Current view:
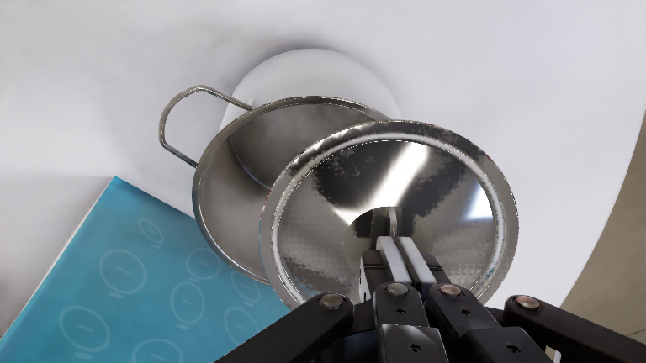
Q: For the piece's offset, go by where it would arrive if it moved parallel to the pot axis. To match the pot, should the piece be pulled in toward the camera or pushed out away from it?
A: Pulled in
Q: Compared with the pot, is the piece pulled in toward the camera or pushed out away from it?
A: Pushed out
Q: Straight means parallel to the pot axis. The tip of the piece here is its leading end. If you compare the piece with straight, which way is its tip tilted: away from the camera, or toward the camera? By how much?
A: Away from the camera, 10 degrees
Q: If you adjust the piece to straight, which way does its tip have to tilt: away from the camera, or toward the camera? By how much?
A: Toward the camera, 10 degrees
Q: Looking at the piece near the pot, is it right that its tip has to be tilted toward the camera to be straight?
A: Yes
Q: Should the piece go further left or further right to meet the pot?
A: left
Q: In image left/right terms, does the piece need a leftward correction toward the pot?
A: Yes
